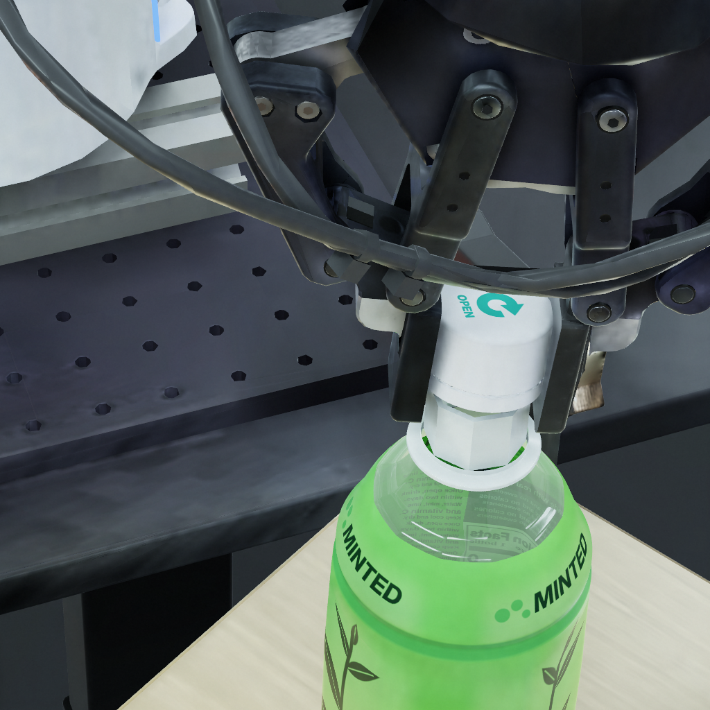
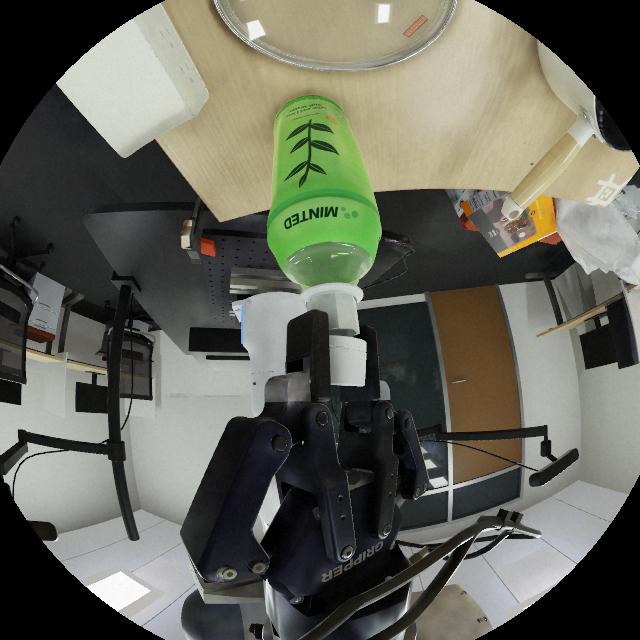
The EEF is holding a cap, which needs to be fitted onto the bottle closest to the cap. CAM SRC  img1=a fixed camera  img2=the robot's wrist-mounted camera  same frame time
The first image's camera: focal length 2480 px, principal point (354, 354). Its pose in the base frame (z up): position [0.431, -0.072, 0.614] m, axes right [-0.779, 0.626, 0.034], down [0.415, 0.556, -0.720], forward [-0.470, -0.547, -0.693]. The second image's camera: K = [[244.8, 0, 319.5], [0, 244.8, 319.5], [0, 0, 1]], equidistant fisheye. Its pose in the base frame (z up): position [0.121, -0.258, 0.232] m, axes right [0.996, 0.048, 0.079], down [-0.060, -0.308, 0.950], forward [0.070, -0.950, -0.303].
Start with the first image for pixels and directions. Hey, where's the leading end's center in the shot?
(480, 375)
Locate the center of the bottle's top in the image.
(479, 384)
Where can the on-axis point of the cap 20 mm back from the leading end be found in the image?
(492, 306)
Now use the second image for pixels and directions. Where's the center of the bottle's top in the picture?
(334, 334)
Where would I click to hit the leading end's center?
(334, 340)
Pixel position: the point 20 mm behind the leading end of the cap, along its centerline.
(332, 383)
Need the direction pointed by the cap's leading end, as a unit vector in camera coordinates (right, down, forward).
[0.06, -0.97, 0.25]
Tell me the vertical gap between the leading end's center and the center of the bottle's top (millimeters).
3 mm
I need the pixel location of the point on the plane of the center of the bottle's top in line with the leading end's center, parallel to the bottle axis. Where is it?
(334, 335)
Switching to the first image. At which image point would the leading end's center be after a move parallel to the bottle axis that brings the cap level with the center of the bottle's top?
(480, 384)
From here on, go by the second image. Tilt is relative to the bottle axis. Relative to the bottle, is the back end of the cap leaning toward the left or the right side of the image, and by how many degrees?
Toward the left side, 8.4 degrees
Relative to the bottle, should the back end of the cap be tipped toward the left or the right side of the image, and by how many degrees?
Toward the right side, 8.4 degrees
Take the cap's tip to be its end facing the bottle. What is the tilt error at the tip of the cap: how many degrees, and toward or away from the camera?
2.4° toward the camera
